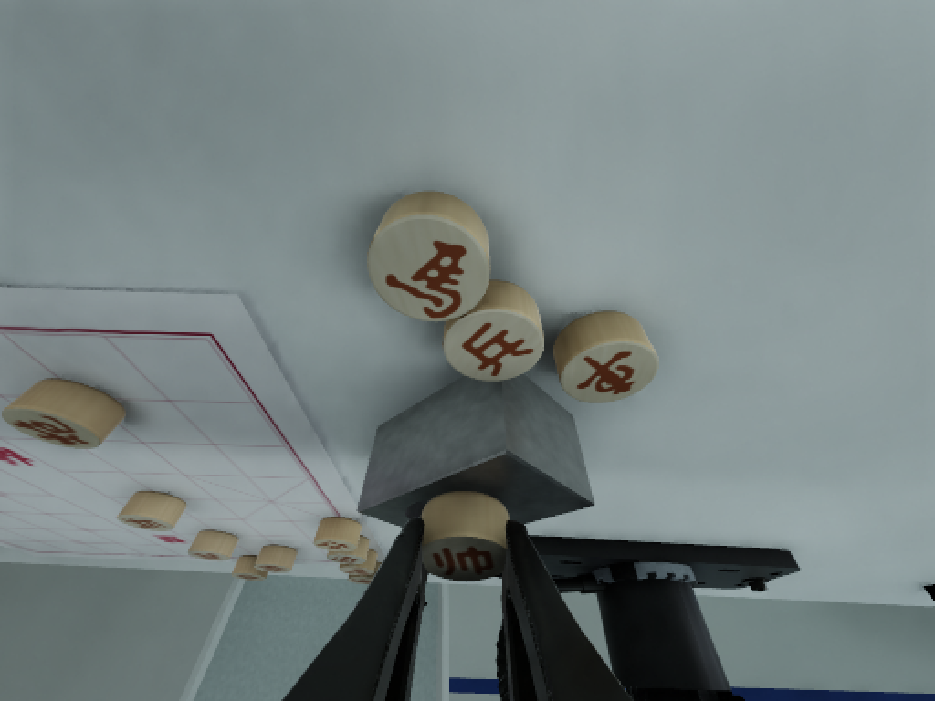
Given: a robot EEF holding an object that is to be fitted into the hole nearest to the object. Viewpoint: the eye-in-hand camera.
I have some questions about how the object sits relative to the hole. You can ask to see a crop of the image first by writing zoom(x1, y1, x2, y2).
zoom(360, 400, 570, 610)
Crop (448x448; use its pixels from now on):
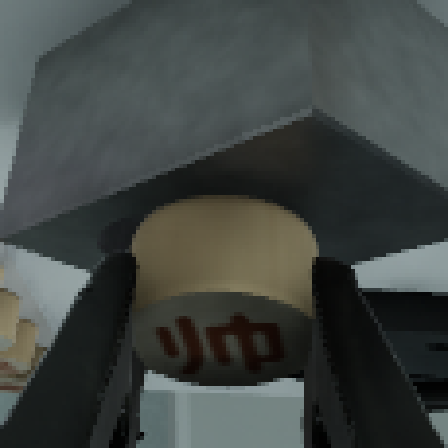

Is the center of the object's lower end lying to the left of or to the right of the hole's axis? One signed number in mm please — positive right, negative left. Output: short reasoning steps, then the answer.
Leading end at (224, 244), hole at (193, 247)
Gap along the axis ≈ 4.0 mm
Pushed straight in, it lands at (225, 213)
Its miss has a component of 30.6 px right
Scale that way ≈ 6.86 px/mm
Offset = 30.6 / 6.86 = 4.5 mm
Final answer: +4.5

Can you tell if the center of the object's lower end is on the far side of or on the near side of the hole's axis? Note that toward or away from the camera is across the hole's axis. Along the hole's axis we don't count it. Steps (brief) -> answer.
Leading end at (224, 244), hole at (193, 247)
Gap along the axis ≈ 4.0 mm
Pushed straight in, it lands at (225, 213)
Its miss has a component of 35.2 px to the near side
Scale that way ≈ 2.58 px/mm
Offset = 35.2 / 2.58 = 13.6 mm
Final answer: Near side

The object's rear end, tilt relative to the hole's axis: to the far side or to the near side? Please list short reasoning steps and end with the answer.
If it were straight, the object would be seen about 71° from end-on
It's seen about 61° from end-on
Its rear end leans 71 - 61 = 10° to the near side, so its leading end points to the far side
Final answer: Near side
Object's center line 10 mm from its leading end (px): (222, 322)
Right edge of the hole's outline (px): (288, 251)
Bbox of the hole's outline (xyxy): [97, 210, 288, 279]
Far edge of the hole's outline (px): (193, 279)
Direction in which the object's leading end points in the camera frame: [0.02, -0.56, 0.83]
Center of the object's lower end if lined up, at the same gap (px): (191, 276)
